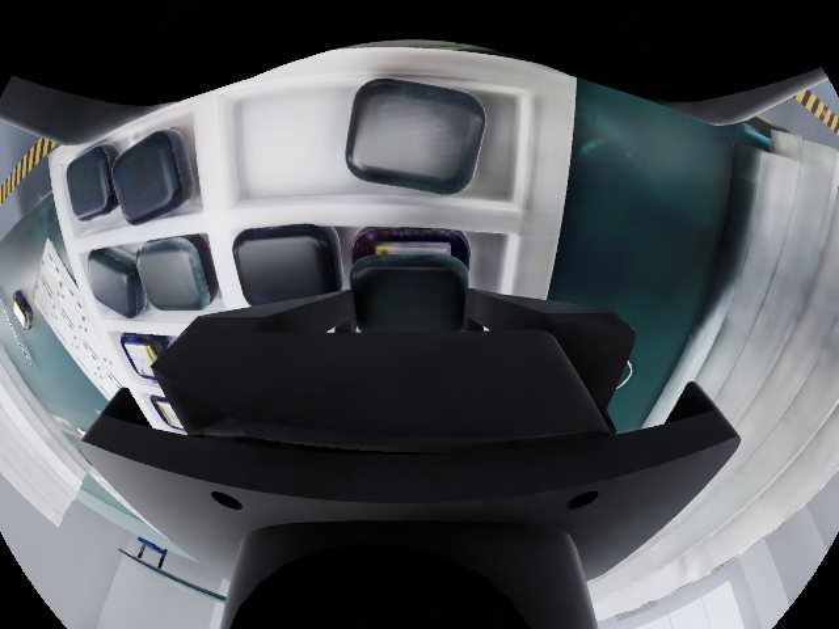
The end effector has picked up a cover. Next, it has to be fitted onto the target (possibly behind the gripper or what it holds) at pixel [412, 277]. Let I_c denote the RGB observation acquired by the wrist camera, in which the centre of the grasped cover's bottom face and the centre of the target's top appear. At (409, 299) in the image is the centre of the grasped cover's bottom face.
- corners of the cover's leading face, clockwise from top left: (346, 255), (470, 254), (465, 339), (357, 339)
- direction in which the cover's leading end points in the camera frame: [0.04, -0.52, 0.85]
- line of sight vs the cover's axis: 29°
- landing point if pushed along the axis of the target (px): (409, 296)
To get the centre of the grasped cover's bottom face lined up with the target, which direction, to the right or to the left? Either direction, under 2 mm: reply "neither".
neither
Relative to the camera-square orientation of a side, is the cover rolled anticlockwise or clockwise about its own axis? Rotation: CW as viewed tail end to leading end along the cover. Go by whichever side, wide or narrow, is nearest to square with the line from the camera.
anticlockwise
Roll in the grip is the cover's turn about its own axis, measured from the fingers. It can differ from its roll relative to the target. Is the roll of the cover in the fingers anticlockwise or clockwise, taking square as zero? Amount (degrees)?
1° anticlockwise
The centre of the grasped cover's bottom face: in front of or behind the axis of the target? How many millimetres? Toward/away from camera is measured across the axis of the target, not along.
8.5 mm behind
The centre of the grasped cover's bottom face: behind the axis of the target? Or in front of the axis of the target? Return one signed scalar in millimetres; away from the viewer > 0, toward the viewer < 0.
+8.5
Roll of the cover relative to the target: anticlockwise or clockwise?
anticlockwise
